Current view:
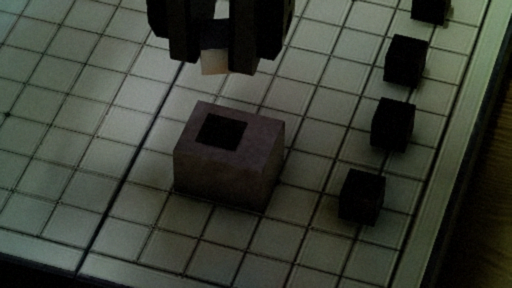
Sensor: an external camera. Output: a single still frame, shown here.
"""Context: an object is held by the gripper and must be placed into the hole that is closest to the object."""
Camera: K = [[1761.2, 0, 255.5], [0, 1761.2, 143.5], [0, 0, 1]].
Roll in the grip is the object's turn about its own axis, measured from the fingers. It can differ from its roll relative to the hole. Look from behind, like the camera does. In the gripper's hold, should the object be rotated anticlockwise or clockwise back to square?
It should be rotated clockwise by 20 degrees.

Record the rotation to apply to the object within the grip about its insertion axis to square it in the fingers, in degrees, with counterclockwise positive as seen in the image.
-20°

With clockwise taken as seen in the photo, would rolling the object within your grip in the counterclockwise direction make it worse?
Yes

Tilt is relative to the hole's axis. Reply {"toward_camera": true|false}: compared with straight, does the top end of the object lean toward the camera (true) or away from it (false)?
{"toward_camera": true}

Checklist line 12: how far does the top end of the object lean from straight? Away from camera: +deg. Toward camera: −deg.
-5°

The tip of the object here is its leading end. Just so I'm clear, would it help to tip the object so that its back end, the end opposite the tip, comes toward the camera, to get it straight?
No

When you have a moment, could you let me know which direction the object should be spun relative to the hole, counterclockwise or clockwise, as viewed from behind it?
Clockwise

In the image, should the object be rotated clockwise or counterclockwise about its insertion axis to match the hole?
clockwise

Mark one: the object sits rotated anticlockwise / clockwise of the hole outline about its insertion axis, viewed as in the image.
anticlockwise
